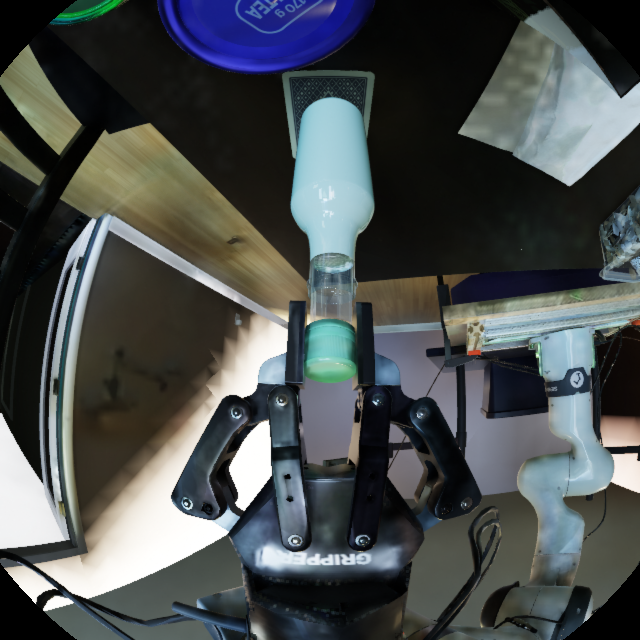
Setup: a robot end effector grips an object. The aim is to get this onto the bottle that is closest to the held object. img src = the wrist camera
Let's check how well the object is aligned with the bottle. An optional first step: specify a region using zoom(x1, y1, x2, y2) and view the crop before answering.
zoom(290, 300, 400, 410)
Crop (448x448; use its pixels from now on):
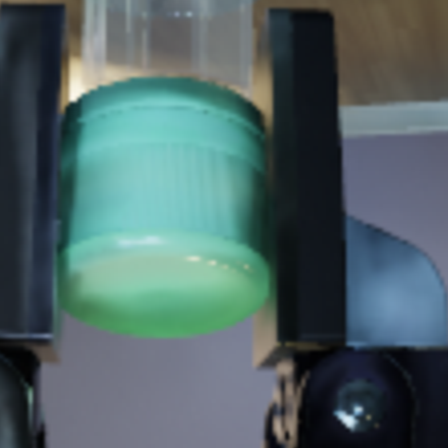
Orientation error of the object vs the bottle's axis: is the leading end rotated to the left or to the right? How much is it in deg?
0.3° left
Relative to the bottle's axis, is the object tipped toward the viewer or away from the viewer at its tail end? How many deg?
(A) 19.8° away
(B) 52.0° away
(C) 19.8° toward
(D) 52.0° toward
C
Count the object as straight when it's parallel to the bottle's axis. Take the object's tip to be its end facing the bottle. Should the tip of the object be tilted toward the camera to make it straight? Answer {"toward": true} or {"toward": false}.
{"toward": true}
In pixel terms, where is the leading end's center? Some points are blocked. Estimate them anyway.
[162, 138]
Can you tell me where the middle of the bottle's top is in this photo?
[169, 94]
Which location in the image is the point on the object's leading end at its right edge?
[272, 139]
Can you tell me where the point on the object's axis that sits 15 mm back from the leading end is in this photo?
[160, 253]
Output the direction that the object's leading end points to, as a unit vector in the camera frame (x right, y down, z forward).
[0.03, -0.81, 0.58]
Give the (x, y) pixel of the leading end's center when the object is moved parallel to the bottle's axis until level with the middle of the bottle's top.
[162, 99]
